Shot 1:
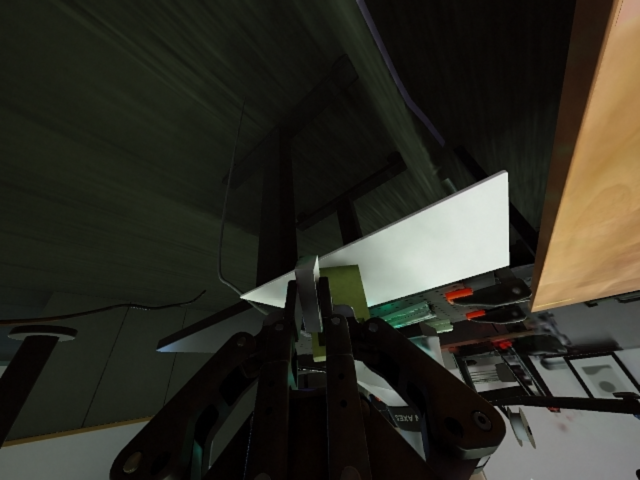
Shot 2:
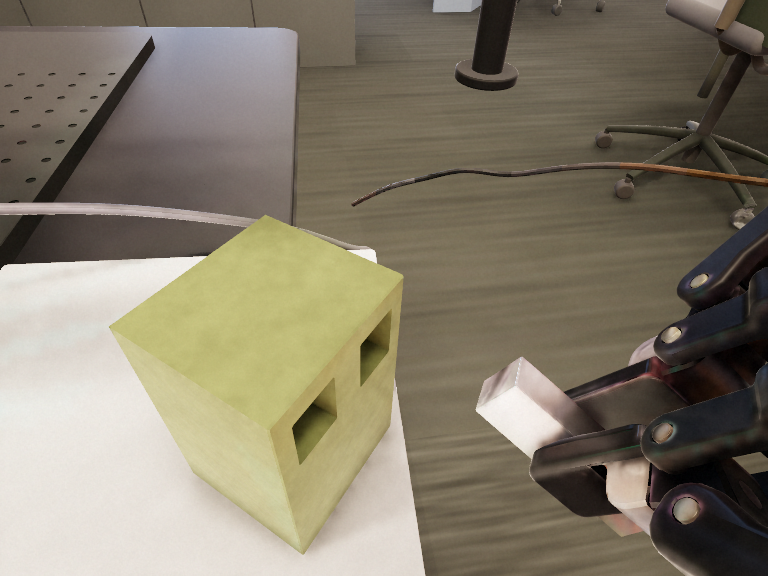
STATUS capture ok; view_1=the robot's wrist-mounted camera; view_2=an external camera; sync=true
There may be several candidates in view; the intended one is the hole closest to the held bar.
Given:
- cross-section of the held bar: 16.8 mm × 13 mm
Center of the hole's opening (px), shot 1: (326,333)
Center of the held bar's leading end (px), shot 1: (315,323)
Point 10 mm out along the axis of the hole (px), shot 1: (327,330)
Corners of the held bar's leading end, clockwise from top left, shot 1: (309,315), (324,315), (322,333), (305,332)
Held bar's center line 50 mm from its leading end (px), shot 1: (307,272)
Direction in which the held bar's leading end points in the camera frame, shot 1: [0.10, 0.88, 0.46]
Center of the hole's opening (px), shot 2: (375,348)
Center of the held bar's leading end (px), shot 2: (497,382)
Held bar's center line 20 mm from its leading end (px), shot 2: (548,427)
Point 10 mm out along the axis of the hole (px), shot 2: (405,363)
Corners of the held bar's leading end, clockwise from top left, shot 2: (483,380), (522,355), (514,385), (473,410)
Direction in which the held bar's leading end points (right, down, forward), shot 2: [-0.75, -0.66, -0.06]
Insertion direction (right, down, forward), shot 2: [-0.85, -0.39, 0.35]
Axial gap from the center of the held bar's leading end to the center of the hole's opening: 35.1 mm
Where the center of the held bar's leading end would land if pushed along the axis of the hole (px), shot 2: (392,331)
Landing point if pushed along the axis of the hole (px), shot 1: (316,332)
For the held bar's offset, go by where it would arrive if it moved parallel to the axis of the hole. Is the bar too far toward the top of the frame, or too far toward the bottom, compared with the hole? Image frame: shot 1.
Too far toward the top
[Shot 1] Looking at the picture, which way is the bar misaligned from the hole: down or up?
Up
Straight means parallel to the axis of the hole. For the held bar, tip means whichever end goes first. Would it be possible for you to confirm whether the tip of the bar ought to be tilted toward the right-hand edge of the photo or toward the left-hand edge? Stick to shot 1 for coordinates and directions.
It ought to be tilted toward the left-hand edge.
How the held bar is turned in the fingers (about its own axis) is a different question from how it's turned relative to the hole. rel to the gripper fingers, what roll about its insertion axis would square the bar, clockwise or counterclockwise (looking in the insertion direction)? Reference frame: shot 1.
counterclockwise
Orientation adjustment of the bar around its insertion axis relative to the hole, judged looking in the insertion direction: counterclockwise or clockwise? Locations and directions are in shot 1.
counterclockwise
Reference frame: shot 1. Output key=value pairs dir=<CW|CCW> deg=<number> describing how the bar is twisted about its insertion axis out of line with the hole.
dir=CW deg=12
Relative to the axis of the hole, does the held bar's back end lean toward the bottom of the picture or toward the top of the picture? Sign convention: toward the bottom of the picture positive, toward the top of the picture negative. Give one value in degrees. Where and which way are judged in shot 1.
-28
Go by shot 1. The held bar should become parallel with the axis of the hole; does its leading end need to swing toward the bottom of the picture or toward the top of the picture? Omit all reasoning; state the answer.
Up
